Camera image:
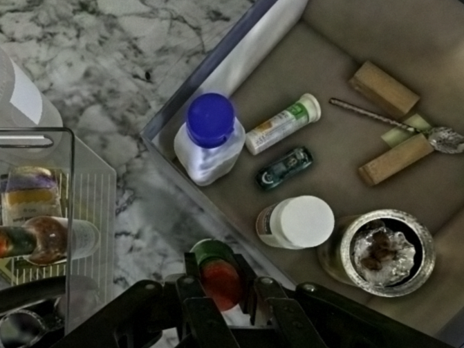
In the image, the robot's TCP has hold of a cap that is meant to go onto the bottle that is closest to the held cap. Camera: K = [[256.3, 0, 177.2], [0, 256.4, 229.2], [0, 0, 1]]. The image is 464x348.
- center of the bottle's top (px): (215, 277)
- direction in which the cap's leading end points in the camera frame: [-0.04, -0.30, 0.95]
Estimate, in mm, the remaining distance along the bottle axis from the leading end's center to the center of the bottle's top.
Hard to tell when looking along the axis: roughly 3 to 21 mm. A look from the side would help.
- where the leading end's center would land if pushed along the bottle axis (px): (215, 277)
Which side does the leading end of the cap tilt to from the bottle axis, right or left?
left
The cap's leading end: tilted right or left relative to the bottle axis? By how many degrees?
7.8° left
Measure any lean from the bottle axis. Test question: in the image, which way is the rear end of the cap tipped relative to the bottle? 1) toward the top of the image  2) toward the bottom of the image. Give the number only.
2
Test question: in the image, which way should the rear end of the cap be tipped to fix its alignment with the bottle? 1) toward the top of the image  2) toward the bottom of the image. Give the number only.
1
